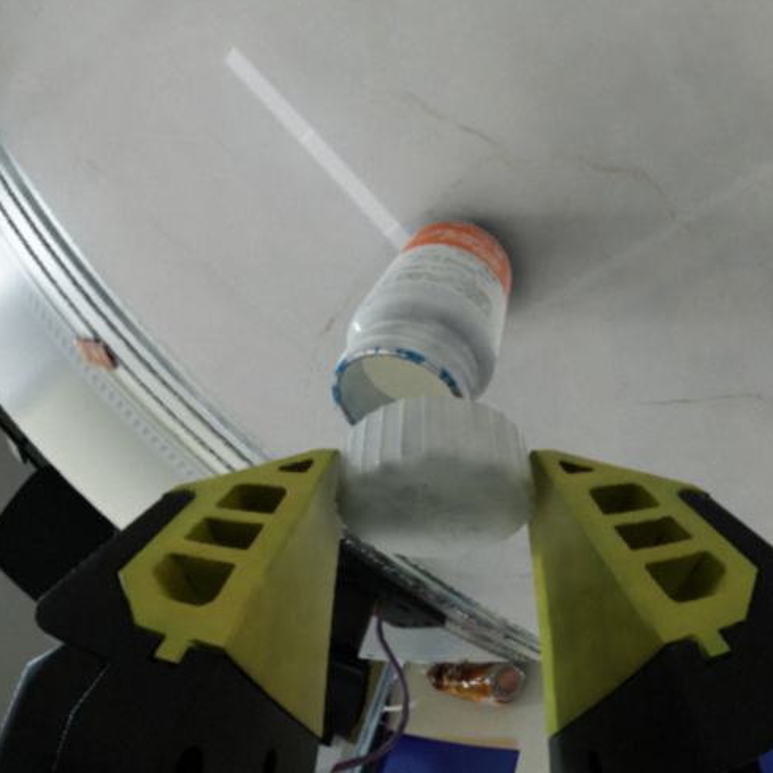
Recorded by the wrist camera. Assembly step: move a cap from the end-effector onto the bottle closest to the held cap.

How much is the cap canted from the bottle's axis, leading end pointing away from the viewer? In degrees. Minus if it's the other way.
4
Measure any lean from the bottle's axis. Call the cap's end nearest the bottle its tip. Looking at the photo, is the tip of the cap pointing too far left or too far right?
It's pointing too far left.
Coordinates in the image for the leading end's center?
[434, 461]
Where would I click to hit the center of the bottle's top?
[397, 406]
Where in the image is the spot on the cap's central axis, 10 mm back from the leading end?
[435, 497]
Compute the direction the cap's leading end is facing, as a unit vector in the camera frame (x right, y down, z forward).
[0.00, -0.55, 0.84]
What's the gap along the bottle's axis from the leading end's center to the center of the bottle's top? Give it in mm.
12.2 mm
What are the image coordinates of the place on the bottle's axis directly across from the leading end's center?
[381, 442]
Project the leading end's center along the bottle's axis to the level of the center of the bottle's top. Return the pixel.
[446, 424]
